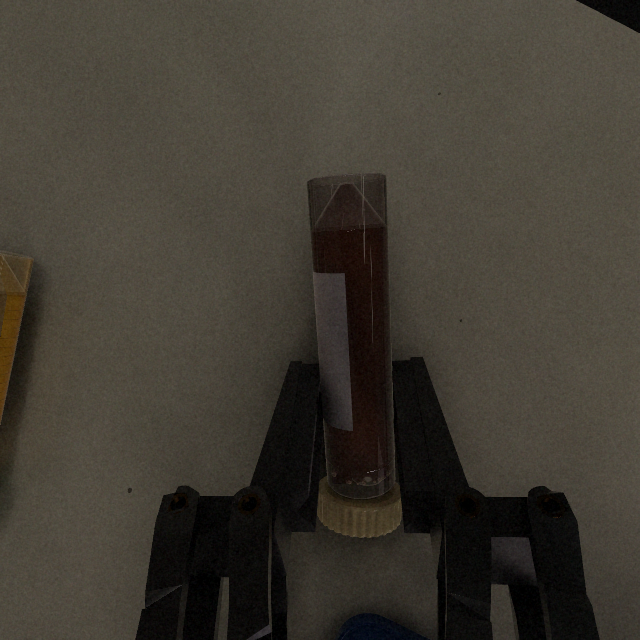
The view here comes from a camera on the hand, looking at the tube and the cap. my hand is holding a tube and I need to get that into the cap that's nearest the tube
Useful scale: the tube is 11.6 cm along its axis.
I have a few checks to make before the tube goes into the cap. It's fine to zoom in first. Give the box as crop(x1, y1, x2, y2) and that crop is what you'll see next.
crop(230, 190, 590, 550)
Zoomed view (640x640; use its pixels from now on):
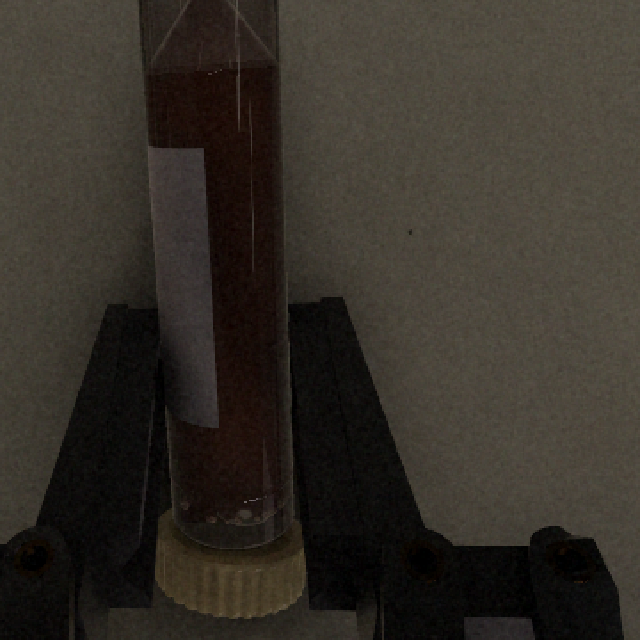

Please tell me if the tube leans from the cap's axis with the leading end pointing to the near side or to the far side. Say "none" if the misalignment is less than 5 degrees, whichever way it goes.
far side

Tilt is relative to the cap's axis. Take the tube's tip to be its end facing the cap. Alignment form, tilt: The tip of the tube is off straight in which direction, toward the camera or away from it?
The tip is off straight by 12° away from the camera.
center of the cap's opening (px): (230, 528)
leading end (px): (233, 512)
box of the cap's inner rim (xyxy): [168, 503, 291, 558]
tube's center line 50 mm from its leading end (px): (222, 304)
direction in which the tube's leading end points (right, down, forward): [0.07, 0.97, 0.23]
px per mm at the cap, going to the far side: 1.9
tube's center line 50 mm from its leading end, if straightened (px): (239, 293)
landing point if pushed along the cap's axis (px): (232, 528)
